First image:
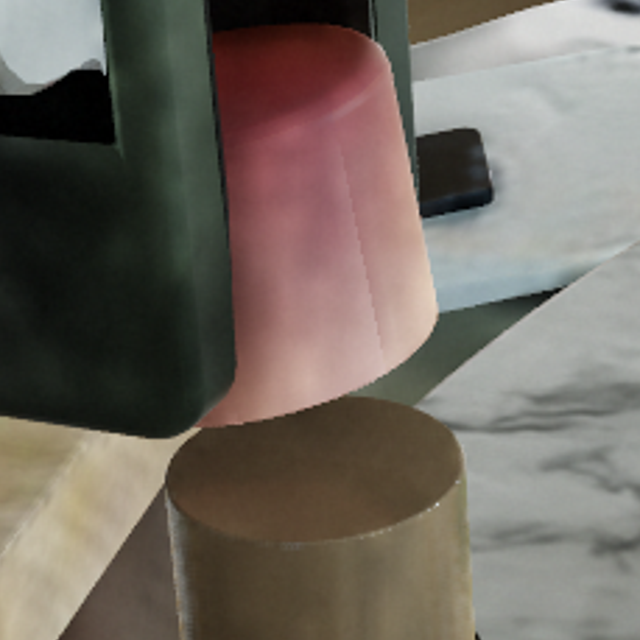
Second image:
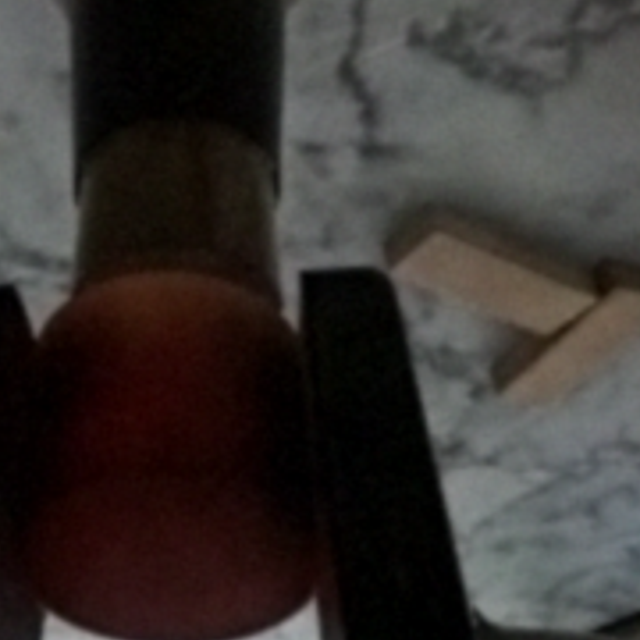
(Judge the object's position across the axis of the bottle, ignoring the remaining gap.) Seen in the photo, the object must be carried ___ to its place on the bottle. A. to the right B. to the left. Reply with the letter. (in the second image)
A

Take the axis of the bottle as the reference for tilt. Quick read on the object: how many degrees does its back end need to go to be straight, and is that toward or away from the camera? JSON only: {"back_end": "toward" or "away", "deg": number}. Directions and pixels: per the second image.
{"back_end": "away", "deg": 9}

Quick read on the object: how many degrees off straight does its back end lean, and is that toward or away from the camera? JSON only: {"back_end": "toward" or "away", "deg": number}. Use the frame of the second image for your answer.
{"back_end": "toward", "deg": 9}

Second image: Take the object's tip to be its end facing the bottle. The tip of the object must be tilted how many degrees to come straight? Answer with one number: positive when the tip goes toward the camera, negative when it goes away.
+9°

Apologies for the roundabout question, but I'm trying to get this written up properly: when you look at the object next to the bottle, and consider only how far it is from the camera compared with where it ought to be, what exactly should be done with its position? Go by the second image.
Move it farther from the camera

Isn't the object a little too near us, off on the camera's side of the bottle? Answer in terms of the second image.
Yes

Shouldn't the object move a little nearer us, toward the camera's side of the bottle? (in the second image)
No
